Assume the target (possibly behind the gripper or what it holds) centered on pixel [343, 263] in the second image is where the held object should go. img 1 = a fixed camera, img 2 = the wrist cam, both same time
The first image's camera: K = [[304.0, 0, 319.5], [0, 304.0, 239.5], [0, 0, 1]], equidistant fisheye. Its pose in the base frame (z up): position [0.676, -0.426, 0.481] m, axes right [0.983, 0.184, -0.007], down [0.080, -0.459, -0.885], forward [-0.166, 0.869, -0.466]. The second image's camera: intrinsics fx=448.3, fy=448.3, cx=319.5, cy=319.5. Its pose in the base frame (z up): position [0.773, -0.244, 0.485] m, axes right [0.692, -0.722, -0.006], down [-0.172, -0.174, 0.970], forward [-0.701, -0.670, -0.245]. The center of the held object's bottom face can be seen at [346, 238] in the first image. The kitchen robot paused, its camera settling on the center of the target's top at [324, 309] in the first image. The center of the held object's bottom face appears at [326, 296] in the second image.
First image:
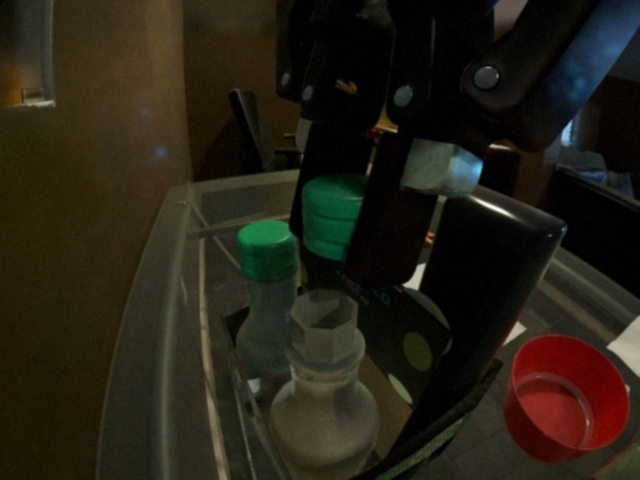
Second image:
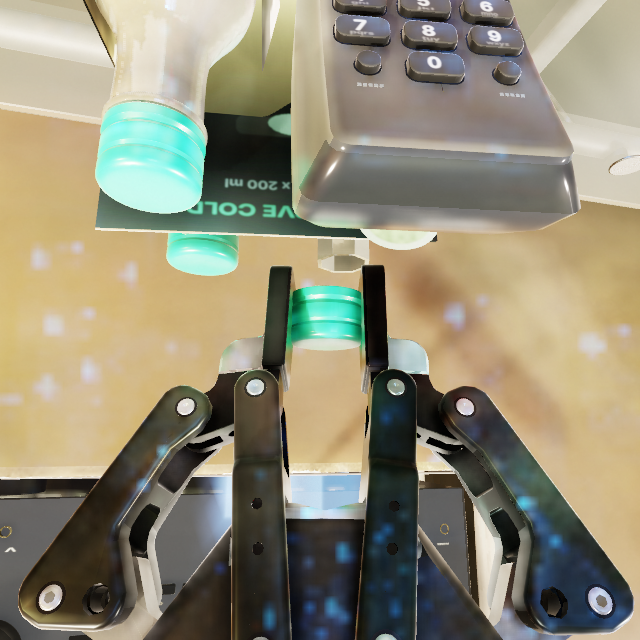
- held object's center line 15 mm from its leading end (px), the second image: [326, 339]
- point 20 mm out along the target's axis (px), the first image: [324, 249]
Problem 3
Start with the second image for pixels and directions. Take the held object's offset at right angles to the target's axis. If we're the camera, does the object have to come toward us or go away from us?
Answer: away from us
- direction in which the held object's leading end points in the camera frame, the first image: [0.02, 0.88, 0.47]
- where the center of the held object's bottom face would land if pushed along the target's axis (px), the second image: [326, 250]
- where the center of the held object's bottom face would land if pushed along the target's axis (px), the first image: [344, 284]
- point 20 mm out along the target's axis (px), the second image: [343, 315]
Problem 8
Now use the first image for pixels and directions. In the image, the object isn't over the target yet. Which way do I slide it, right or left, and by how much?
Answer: Left, 6.0 mm
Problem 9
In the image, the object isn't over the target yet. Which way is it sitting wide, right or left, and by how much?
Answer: Right, 6.0 mm
